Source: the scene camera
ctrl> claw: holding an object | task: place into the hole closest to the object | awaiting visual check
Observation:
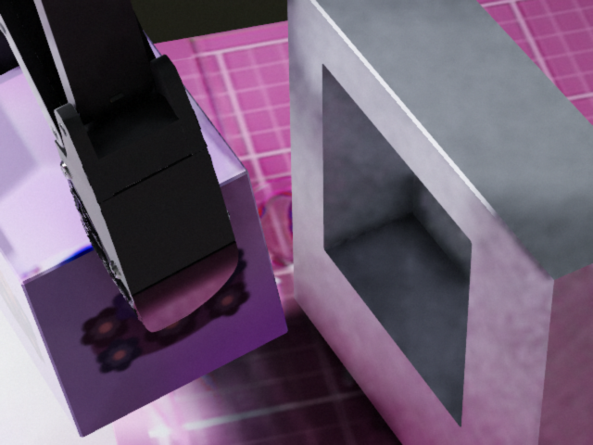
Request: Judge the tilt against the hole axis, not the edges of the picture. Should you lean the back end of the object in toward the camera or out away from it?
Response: toward
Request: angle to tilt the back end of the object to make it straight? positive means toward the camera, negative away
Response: +6.4°
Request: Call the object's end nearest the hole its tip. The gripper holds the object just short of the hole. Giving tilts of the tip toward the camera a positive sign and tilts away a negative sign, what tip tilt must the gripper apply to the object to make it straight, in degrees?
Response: -6.4°
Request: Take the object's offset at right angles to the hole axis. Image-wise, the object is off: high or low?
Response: High
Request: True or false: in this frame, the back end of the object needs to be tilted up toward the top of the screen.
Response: True
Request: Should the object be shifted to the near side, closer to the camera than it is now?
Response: Yes
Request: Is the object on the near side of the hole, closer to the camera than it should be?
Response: No
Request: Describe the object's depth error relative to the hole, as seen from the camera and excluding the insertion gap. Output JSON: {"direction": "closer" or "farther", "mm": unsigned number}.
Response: {"direction": "farther", "mm": 17.0}
